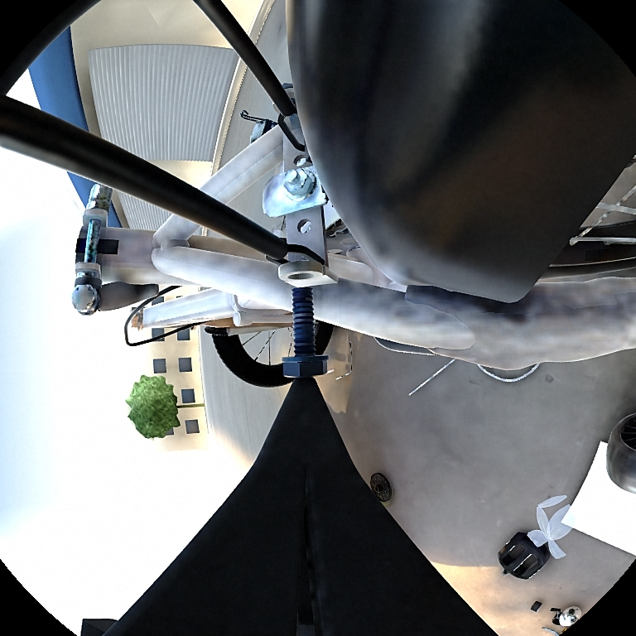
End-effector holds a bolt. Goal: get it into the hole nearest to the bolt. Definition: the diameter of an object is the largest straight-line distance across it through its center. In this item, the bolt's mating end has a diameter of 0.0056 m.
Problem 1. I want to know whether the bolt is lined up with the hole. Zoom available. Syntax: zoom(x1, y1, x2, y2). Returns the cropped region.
zoom(240, 240, 390, 390)
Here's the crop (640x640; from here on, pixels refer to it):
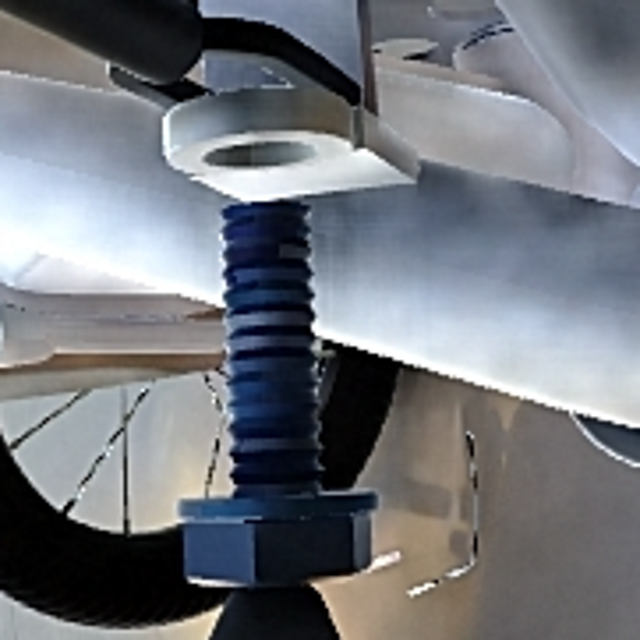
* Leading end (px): (265, 211)
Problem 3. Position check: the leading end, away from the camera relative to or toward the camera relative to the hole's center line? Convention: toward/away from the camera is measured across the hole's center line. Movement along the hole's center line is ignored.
Toward
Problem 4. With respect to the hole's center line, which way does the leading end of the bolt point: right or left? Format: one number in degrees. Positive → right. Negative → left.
0.6
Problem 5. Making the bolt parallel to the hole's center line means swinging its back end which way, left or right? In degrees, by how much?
Right, 0.6°
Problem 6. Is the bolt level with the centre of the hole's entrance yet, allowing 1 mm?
No
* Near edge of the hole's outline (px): (259, 141)
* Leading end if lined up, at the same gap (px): (263, 221)
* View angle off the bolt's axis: 77.3°
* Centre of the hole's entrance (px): (260, 155)
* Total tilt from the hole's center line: 1.6°
